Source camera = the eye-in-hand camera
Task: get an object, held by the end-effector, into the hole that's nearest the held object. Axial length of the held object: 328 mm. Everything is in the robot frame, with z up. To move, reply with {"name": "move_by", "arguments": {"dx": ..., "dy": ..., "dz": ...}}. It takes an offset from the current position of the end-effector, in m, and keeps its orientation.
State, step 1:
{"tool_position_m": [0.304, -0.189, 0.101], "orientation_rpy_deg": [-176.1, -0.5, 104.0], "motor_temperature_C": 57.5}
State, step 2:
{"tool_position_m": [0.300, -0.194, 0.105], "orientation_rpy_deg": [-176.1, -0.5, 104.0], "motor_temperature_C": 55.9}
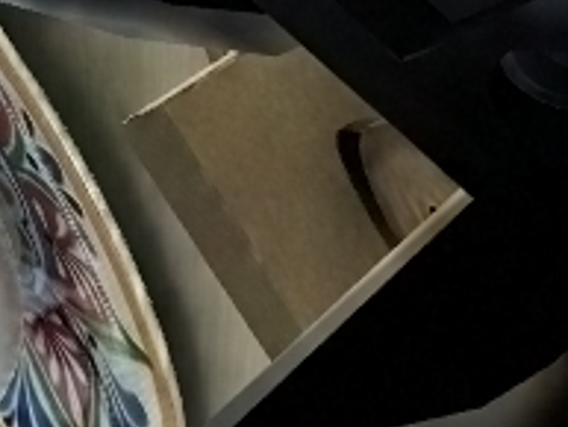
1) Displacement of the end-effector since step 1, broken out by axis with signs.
[-0.004, -0.005, 0.004]
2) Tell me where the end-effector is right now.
[0.300, -0.194, 0.105]
